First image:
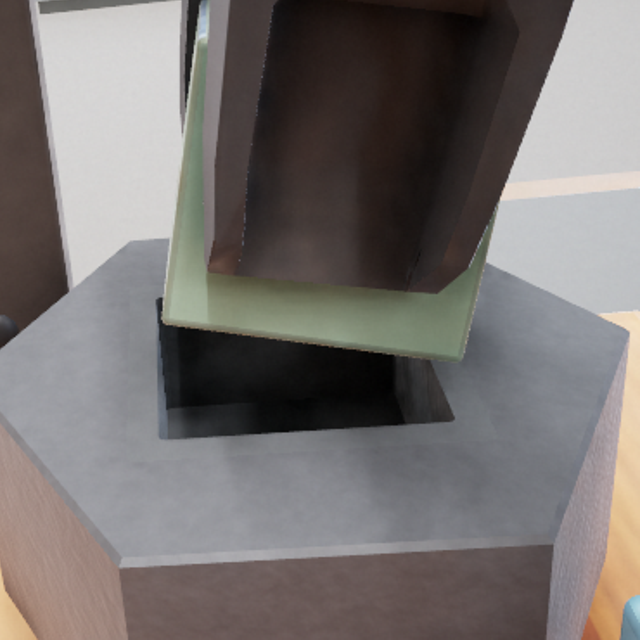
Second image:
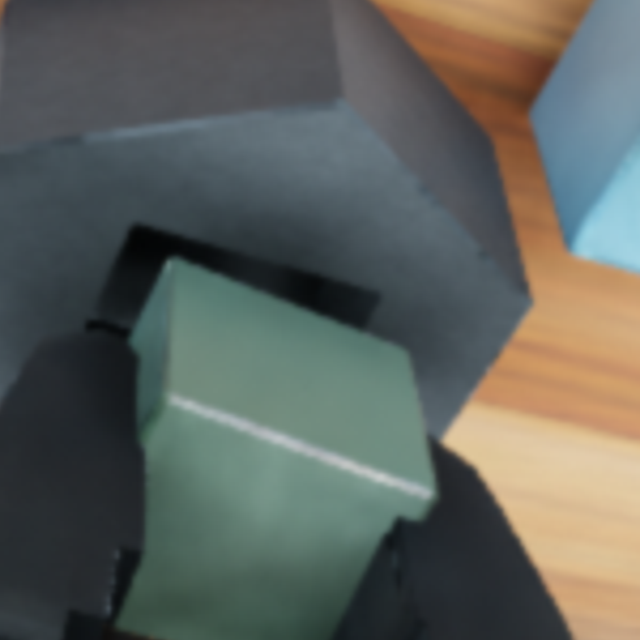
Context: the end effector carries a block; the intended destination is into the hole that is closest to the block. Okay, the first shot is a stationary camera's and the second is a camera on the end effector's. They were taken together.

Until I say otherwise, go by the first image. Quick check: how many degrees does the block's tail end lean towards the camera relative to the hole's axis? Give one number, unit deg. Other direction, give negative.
-7
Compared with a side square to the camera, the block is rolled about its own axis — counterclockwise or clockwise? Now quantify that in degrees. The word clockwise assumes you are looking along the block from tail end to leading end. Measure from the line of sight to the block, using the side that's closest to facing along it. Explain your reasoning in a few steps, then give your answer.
Across its leading end, its midline runs from (166, 272) to (434, 306)
Square to the camera, that would run from (168, 265) to (436, 313)
So it's rolled about 8° counterclockwise
Answer: counterclockwise, 8 deg
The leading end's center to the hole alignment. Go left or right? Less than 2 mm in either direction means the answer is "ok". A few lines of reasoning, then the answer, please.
Leading end at (299, 289), hole at (288, 351)
Gap along the axis ≈ 9.3 mm
Pushed straight in, it lands at (301, 361)
Its miss has a component of 13.2 px right
Scale that way ≈ 8.96 px/mm
Offset = 13.2 / 8.96 = 1.5 mm
Answer: ok
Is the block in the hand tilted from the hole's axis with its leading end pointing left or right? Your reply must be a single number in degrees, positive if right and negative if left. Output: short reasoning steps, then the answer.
Leading end at (299, 289)
10 mm back along its center line: (314, 202)
If it were straight, that would be at (296, 206)
The difference has a component of 18.4 px right
At about 9.65 px/mm, that's 18.4 / 9.65 = 1.9 mm
Its tail end leans asin(1.9 / 10) = 11° that way, so its leading end points left
Answer: -11
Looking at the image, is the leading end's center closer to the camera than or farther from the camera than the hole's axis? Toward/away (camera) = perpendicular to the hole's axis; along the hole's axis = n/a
closer
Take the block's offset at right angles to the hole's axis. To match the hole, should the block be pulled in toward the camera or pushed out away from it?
Pushed out
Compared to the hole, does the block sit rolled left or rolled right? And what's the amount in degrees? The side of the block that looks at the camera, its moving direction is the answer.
left, 3 deg
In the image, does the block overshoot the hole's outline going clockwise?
Yes.
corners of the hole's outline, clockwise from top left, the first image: (155, 297), (395, 278), (456, 421), (158, 440)
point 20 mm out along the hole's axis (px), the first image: (281, 192)
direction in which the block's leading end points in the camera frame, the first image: [-0.09, 0.94, 0.34]
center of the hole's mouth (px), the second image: (212, 350)
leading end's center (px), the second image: (236, 404)
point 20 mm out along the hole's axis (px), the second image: (217, 478)
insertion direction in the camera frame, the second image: [-0.07, -0.60, 0.80]
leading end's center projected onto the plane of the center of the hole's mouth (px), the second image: (233, 348)
